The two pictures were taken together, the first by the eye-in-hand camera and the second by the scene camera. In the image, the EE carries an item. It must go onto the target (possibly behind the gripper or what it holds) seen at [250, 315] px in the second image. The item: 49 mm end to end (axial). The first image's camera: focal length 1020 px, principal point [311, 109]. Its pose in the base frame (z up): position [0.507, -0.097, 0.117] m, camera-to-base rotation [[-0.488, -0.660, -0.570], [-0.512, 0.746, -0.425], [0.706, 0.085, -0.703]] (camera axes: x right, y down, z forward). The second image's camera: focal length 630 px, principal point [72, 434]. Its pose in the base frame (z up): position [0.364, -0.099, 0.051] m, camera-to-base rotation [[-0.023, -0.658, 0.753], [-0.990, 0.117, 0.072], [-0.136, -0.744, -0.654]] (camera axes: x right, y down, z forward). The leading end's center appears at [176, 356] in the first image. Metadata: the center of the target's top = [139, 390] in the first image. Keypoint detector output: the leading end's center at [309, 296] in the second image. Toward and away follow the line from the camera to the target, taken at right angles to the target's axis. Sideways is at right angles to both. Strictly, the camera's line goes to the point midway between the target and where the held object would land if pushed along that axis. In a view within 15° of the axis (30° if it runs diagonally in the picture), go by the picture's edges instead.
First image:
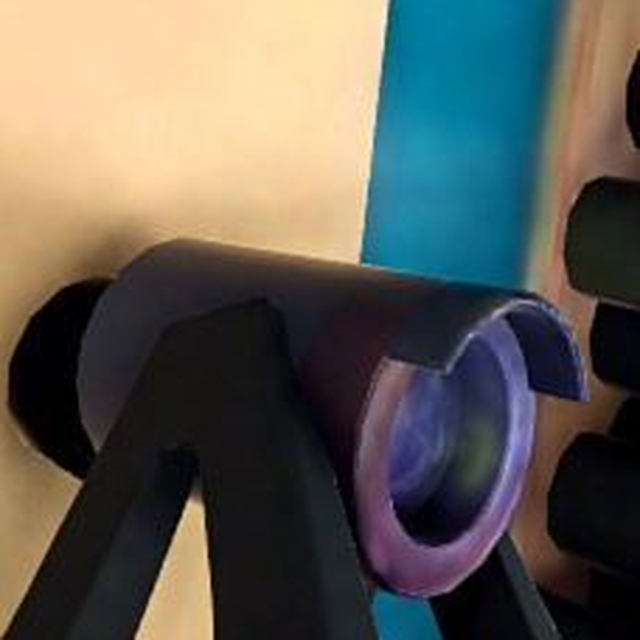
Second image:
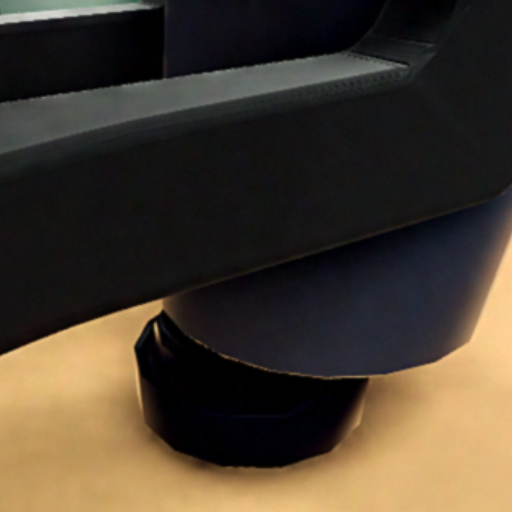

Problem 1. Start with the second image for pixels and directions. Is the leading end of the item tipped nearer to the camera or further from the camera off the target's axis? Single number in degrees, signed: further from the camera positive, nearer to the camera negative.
-2
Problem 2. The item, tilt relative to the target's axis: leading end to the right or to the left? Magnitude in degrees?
3° left
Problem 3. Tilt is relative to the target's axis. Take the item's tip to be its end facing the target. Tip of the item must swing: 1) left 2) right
2
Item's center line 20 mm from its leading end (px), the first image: [288, 389]
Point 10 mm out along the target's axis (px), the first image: [189, 414]
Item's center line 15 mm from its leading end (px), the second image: [338, 141]
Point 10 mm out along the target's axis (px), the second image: [255, 223]
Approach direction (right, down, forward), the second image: [0.14, 0.74, 0.65]
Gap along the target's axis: 1.6 mm
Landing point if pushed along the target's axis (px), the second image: [307, 310]
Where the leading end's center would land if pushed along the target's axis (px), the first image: [168, 353]
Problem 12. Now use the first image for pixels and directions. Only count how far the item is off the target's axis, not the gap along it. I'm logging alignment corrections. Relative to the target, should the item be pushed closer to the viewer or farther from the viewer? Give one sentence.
It should be pushed closer to the viewer.
